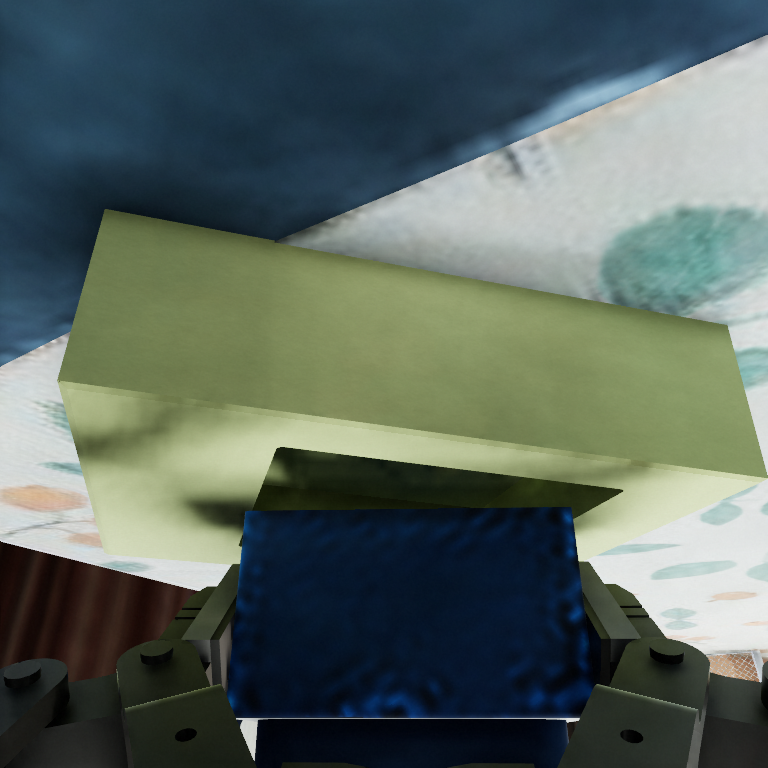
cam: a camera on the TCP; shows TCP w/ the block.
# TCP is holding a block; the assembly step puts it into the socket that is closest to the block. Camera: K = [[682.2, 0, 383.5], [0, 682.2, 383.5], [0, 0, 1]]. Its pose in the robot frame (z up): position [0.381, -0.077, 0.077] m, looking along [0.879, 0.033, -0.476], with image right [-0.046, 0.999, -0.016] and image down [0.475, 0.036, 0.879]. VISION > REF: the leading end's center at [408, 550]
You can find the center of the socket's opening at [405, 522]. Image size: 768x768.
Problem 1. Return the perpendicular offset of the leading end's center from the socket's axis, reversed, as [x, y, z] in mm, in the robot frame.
[-16.4, -1.9, 0.0]
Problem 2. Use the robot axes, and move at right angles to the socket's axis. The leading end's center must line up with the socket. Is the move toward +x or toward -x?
-x
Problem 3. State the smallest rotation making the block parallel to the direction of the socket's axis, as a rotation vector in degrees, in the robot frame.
[1, -1, 0]
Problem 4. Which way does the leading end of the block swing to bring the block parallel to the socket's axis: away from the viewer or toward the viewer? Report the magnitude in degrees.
0.7° away
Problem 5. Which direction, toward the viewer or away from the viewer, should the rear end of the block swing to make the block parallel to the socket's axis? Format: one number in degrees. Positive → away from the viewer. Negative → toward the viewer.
-0.7
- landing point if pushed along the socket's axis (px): [408, 543]
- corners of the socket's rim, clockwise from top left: [277, 446], [626, 489], [484, 568], [237, 546]
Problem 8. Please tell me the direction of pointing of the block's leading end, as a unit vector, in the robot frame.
[-0.01, -0.01, -1.00]
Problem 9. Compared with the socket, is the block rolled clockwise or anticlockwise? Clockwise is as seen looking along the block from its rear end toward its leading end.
anticlockwise
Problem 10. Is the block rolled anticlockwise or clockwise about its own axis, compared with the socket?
anticlockwise
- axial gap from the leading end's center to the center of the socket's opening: 1.6 mm
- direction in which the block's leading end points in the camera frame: [0.00, -0.88, 0.47]
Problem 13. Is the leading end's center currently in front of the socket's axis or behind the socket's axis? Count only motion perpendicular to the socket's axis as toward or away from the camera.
behind
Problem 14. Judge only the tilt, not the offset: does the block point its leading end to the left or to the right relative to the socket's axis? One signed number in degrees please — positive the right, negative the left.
-0.8
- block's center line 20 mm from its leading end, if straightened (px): [409, 641]
